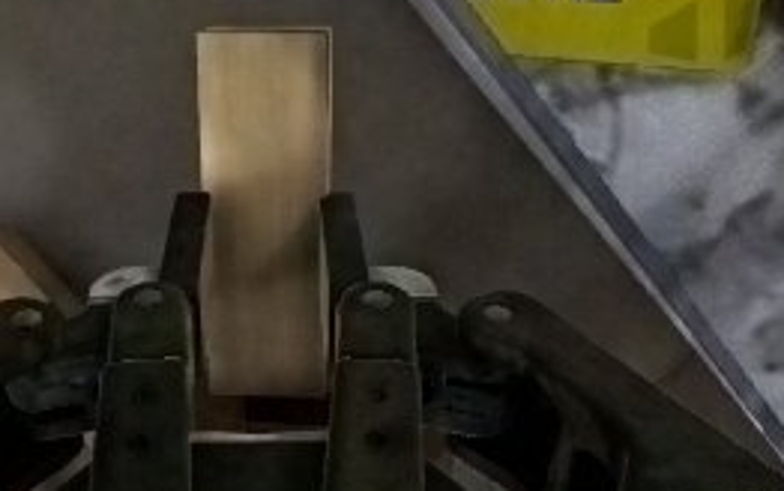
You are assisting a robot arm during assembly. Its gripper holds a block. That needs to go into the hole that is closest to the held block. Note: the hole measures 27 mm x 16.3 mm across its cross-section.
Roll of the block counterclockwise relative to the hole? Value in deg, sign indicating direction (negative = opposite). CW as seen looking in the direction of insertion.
3
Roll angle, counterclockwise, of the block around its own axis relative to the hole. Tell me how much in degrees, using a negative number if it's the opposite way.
3
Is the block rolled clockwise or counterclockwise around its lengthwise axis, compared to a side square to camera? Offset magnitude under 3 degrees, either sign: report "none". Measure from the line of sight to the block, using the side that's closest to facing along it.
clockwise
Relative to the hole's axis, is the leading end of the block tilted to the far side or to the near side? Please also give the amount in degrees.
1 degree to the near side
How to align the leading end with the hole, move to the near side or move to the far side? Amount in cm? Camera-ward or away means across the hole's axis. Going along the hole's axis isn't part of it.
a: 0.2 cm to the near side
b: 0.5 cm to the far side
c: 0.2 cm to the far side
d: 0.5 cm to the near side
d
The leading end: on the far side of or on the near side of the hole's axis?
far side
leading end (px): (270,382)
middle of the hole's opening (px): (298,406)
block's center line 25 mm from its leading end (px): (268,276)
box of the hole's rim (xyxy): [230, 386, 361, 428]
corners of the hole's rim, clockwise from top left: (244,386), (361,394), (357,428), (230,420)
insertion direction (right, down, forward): [0.00, 0.94, 0.34]
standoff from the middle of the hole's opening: 0.3 cm
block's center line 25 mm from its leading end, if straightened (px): (270,277)
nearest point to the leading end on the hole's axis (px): (298,392)
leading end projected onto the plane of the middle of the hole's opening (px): (270,396)
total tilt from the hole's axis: 1 degree
